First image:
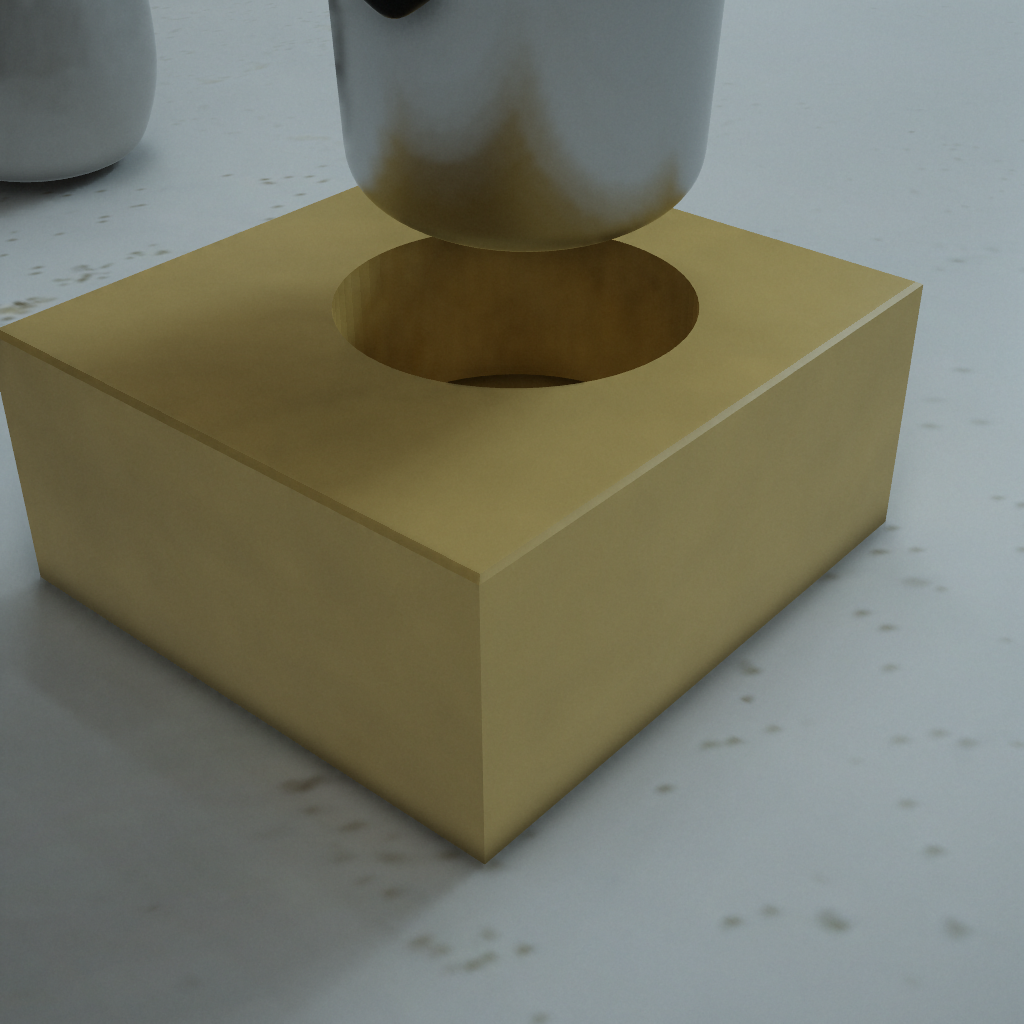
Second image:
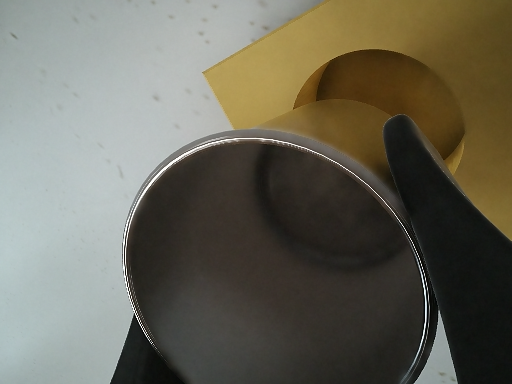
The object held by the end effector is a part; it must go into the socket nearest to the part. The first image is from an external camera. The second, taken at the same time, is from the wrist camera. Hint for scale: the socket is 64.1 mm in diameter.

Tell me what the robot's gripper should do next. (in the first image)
Tilt the part's rear end 11° further from the camera, pivoting on its leading end. Shift the part 2 mm to the left and 13 mm nearer to the camera. Then push it straight in.
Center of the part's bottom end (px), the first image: (525, 157)
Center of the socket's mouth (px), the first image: (515, 299)
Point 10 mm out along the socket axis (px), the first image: (515, 246)
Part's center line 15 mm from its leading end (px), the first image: (525, 79)
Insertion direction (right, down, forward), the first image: [0.00, 0.83, 0.55]
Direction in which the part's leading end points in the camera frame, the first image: [0.00, 0.71, 0.70]
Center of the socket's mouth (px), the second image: (371, 136)
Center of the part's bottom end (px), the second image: (338, 186)
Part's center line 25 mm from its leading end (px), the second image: (322, 209)
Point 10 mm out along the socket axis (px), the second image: (365, 146)
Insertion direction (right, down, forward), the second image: [0.41, -0.45, 0.79]
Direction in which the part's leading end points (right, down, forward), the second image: [0.35, -0.29, 0.89]
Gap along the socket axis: 21 mm
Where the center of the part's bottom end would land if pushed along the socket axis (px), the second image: (353, 162)
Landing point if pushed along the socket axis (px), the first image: (524, 269)

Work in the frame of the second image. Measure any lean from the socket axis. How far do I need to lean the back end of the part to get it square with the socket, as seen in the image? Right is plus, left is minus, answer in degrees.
-3°

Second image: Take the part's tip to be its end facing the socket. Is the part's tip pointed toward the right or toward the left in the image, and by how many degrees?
Toward the left, 3°
